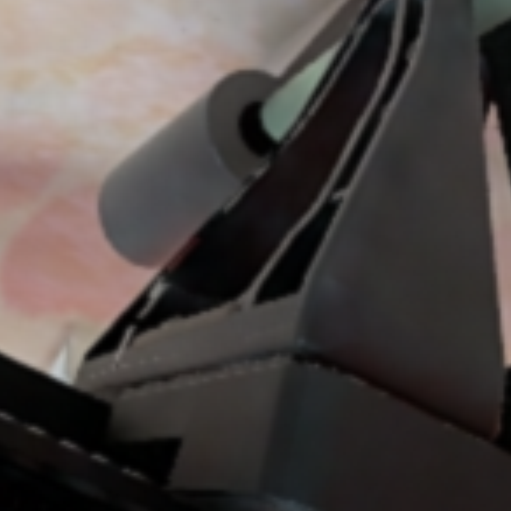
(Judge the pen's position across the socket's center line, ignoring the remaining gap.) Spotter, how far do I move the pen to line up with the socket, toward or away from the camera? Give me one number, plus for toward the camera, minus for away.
+3 mm
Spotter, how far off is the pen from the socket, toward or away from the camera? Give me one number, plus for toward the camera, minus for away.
-3 mm
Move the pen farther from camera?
No
